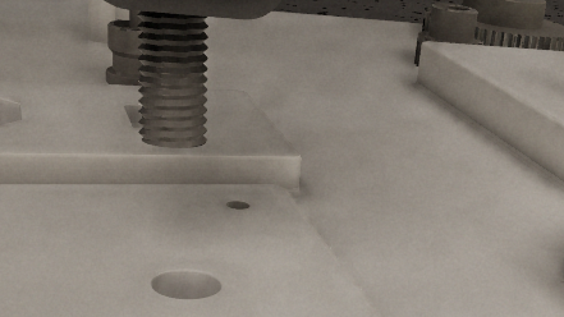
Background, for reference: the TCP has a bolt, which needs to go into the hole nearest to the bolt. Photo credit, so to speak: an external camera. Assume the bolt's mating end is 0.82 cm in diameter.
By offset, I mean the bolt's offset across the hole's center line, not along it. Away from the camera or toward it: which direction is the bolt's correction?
Toward the camera.
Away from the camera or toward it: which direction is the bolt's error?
Away from the camera.
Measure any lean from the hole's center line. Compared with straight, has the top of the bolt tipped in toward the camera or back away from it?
It has tipped 4.9 degrees back away from the camera.
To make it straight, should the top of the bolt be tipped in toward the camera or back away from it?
It should be tipped 4.9 degrees in toward the camera.
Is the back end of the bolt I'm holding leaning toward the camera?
No.
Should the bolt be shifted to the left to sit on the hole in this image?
No
